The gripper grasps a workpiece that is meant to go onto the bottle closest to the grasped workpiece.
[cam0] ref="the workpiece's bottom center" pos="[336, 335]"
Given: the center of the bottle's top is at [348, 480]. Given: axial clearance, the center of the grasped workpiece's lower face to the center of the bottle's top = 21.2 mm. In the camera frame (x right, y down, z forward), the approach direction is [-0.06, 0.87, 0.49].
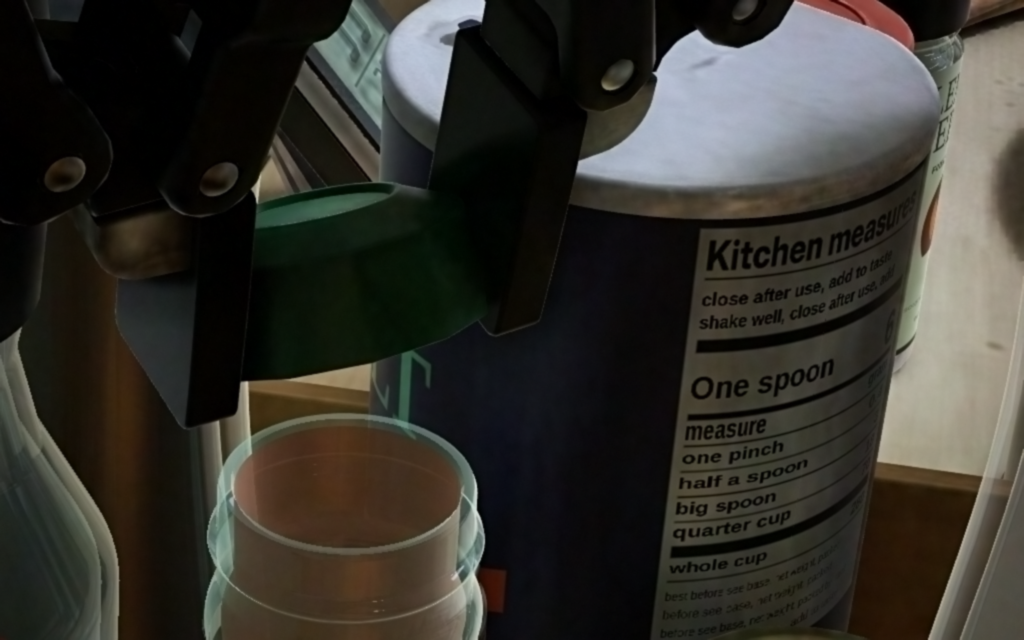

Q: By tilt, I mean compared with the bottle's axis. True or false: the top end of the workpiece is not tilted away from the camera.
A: False
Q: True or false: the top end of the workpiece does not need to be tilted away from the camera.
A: True
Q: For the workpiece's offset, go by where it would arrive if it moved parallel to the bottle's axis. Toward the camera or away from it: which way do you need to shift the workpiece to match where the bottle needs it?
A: Toward
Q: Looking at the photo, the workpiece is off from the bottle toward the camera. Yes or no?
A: No
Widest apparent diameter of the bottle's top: 261 px
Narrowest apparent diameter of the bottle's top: 144 px
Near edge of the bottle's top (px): [346, 556]
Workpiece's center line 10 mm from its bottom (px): [320, 261]
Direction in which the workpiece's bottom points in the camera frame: [0.18, 0.96, 0.22]
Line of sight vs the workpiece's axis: 78°
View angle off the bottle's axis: 56°
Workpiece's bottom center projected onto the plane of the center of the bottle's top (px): [332, 471]
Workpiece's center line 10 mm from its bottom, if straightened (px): [337, 267]
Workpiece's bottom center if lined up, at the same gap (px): [352, 343]
